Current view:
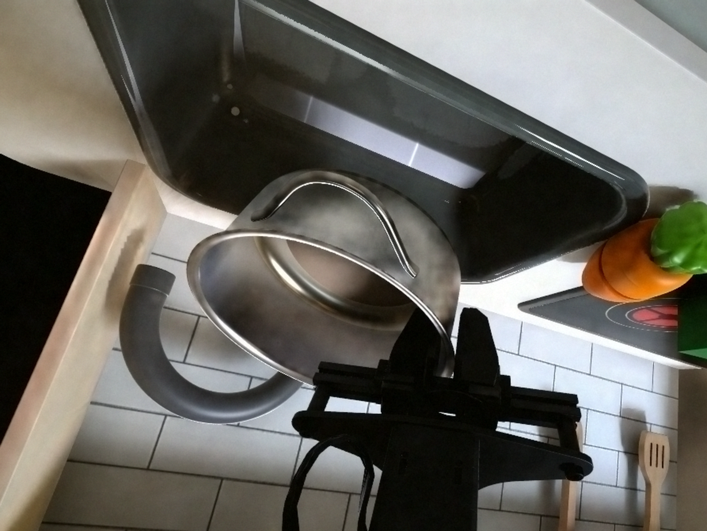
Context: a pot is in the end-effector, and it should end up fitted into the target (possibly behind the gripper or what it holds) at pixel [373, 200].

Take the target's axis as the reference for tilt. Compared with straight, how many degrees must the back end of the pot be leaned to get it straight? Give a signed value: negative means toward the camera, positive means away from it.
+20°

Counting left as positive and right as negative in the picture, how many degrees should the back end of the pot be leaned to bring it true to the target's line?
-10°
